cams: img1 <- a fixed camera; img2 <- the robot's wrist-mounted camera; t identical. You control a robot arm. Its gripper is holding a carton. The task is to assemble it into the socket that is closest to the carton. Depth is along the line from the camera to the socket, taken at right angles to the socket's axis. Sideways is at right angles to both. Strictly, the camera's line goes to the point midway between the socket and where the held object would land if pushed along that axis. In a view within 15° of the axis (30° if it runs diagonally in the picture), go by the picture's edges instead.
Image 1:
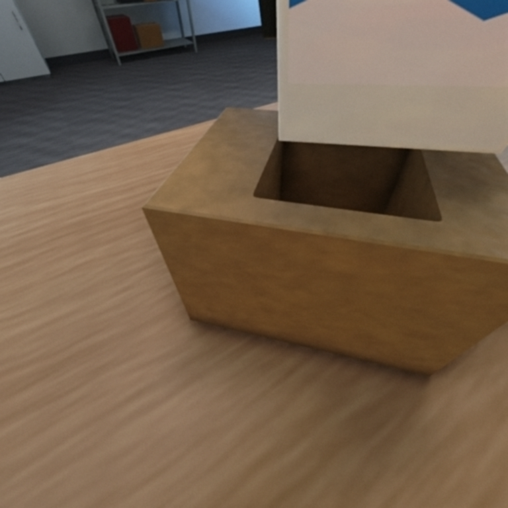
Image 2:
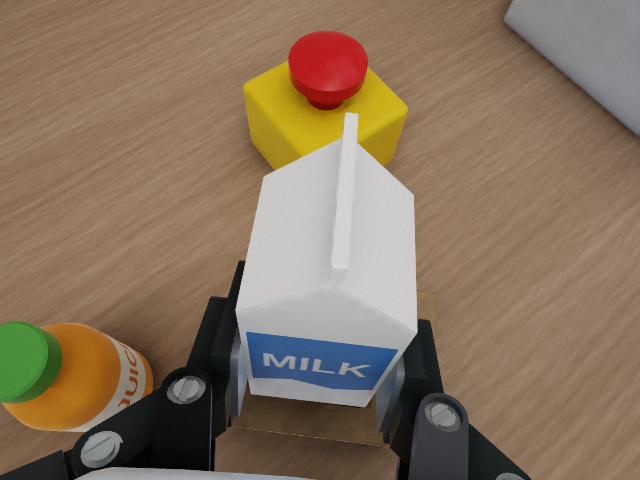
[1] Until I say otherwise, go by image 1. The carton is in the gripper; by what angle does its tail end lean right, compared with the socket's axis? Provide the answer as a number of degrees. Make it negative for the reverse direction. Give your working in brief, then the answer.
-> Leading end at (379, 94)
10 mm back along its center line: (394, 44)
If it were straight, that would be at (394, 41)
The difference has a component of 0.1 px left
At about 5.06 px/mm, that's 0.1 / 5.06 = 0.0 mm
Its tail end leans asin(0.0 / 10) = 0° that way
Answer: 0
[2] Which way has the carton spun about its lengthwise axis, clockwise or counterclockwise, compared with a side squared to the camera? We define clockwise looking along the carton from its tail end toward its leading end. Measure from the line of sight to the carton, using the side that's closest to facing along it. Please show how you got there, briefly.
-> Across its leading end, its midline runs from (292, 92) to (478, 96)
Square to the camera, that would run from (295, 85) to (480, 103)
So it's rolled about 9° counterclockwise
Answer: counterclockwise
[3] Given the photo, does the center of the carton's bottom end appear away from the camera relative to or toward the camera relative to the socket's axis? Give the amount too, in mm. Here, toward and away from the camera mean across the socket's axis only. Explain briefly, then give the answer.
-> Leading end at (379, 94), socket at (344, 162)
Gap along the axis ≈ 16.9 mm
Pushed straight in, it lands at (360, 159)
Its miss has a component of 5.2 px away from the camera
Scale that way ≈ 1.76 px/mm
Offset = 5.2 / 1.76 = 3.0 mm
Answer: 3.0 mm away
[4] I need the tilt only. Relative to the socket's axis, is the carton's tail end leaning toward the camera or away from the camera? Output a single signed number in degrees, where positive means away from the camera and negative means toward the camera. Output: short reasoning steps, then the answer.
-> If it were straight, the carton would be seen about 73° from end-on
It's seen about 64° from end-on
Its tail end leans 73 - 64 = 9° toward the camera, so its leading end points away from the camera
Answer: -9
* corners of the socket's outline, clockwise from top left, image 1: (283, 124), (416, 134), (443, 222), (251, 197)
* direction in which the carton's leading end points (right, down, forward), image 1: [0.09, 0.54, 0.84]
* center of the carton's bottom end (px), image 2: (313, 345)
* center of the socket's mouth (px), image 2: (324, 348)
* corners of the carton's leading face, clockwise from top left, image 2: (268, 290), (369, 302), (365, 408), (250, 394)
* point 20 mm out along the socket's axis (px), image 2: (326, 339)
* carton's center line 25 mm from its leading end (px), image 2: (318, 320)
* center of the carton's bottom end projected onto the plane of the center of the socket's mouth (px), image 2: (312, 353)
